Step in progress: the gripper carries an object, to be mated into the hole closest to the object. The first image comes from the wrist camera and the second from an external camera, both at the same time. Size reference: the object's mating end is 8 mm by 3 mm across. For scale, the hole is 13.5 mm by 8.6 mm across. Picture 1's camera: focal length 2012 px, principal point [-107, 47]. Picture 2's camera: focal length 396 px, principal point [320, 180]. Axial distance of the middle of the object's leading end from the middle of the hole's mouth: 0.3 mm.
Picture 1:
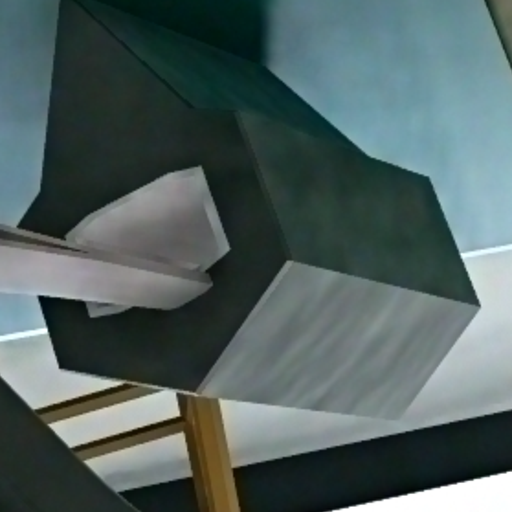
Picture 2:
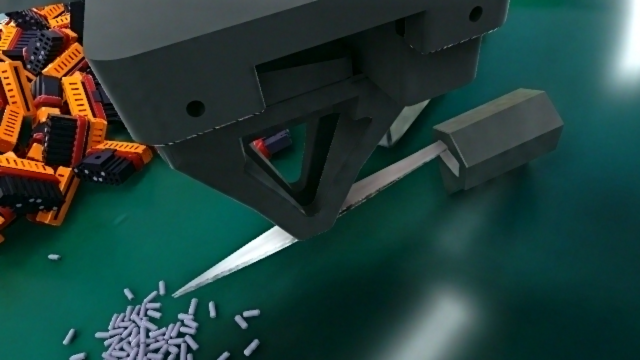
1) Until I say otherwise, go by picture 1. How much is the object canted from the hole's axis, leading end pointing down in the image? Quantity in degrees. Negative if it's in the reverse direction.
-1
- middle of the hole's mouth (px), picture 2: [448, 158]
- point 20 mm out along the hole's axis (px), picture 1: [19, 213]
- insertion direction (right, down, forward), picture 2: [0.91, -0.40, 0.05]
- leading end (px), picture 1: [188, 291]
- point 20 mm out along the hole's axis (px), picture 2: [404, 177]
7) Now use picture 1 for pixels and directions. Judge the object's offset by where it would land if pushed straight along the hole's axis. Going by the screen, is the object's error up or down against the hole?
The error is down on the screen.
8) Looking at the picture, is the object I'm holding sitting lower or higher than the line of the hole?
lower
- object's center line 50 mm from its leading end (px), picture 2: [337, 204]
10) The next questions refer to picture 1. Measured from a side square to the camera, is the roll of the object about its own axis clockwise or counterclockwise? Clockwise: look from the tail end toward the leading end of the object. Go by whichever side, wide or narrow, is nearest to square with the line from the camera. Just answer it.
counterclockwise
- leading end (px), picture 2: [444, 144]
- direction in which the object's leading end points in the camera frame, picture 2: [0.87, -0.48, 0.08]
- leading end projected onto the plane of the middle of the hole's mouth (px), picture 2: [444, 144]
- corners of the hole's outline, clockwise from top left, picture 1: [72, 230], [191, 168], [221, 255], [99, 315]
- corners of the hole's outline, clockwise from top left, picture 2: [439, 141], [457, 162], [456, 175], [439, 154]
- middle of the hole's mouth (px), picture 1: [145, 242]
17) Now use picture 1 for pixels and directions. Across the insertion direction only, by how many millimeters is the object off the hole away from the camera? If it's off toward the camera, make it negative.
-5.7 mm
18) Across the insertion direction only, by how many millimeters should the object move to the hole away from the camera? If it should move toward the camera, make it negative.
+5.7 mm
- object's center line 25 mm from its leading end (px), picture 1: [5, 261]
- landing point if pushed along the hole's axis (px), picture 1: [190, 292]
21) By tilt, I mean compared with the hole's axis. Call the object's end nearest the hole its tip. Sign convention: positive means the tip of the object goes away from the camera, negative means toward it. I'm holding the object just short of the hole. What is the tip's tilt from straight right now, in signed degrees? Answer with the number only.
-5
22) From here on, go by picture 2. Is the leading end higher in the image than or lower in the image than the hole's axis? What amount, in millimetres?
higher, 5.8 mm
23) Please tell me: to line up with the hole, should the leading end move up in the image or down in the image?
down
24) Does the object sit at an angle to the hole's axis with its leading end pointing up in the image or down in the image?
up
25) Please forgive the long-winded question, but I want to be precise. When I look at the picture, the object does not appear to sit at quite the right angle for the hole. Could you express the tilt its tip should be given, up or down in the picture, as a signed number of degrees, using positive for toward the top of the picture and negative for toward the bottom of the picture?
-5°
